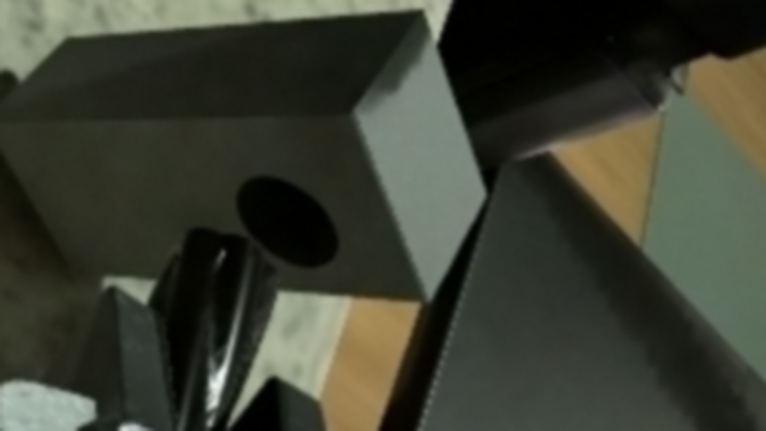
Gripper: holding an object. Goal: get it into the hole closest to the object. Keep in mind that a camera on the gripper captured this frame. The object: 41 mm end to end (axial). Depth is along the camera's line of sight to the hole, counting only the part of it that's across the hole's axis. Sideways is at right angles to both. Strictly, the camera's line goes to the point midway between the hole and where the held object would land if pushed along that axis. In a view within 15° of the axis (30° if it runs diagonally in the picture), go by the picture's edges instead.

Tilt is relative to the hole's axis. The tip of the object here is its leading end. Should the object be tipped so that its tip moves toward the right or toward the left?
Its tip should move toward the right.

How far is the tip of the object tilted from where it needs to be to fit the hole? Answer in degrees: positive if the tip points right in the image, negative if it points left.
-11°

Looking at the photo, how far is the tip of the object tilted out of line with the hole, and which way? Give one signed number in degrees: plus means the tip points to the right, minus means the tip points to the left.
-11°

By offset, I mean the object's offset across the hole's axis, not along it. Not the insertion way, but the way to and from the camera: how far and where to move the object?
12.1 mm farther from the camera

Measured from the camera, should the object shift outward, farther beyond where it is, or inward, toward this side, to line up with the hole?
Outward
